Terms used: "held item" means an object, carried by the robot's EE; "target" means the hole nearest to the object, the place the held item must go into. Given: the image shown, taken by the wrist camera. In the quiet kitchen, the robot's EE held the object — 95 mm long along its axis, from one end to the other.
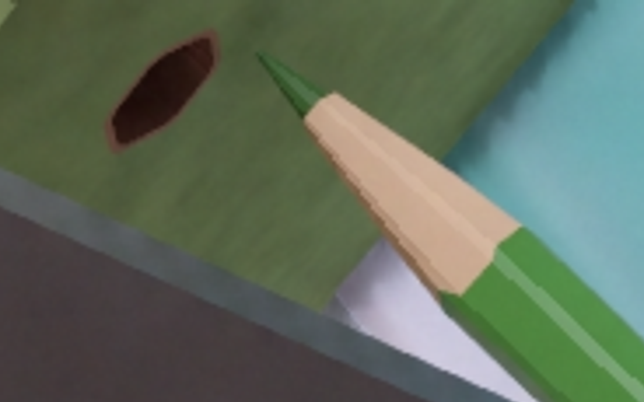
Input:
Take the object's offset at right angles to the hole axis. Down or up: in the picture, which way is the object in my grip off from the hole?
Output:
up
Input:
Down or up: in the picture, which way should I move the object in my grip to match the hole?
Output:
down
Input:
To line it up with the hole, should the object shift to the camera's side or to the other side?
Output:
the camera's side
